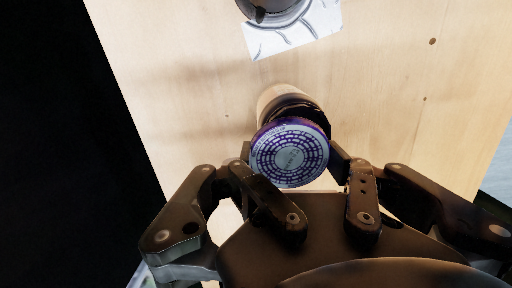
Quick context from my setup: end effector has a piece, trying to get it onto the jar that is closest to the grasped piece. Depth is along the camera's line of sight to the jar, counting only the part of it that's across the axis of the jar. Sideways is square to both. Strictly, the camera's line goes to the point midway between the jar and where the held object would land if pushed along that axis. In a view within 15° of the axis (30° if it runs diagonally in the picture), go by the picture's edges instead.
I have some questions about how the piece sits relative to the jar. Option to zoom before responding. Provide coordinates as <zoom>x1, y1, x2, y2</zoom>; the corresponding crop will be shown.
<zoom>220, 50, 370, 200</zoom>
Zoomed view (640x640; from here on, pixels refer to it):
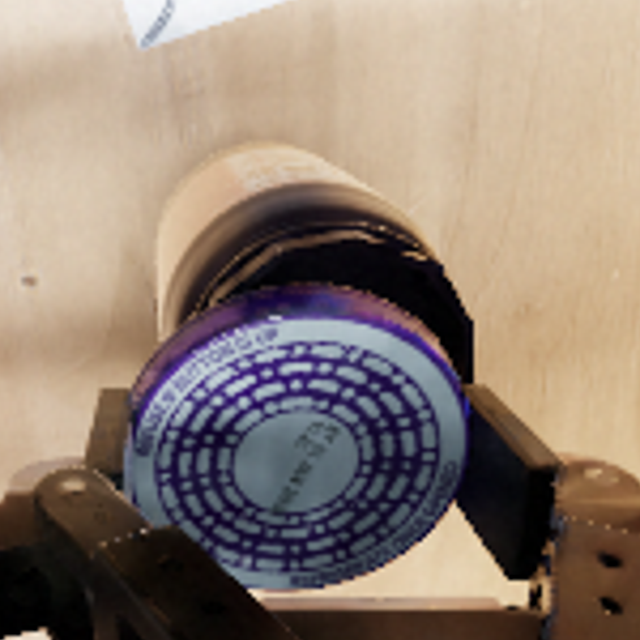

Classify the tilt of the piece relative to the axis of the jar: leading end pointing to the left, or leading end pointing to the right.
Right

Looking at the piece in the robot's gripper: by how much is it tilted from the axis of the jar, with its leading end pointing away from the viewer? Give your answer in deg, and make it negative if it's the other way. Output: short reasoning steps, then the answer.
Leading end at (289, 439)
10 mm back along its center line: (297, 469)
If it were straight, that would be at (297, 463)
The difference has a component of 5.4 px away from the viewer
At about 4.66 px/mm, that's 5.4 / 4.66 = 1.2 mm
Its rear end leans asin(1.2 / 10) = 7° that way, so its leading end points toward the viewer
Final answer: -7

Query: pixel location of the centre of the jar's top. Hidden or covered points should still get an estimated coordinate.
(332, 380)

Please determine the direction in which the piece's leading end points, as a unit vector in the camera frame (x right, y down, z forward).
[0.00, -0.52, 0.85]

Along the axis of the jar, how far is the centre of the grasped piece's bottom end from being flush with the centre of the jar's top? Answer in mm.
11.7 mm

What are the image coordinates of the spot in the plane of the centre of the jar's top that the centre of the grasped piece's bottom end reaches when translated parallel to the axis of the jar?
(280, 414)
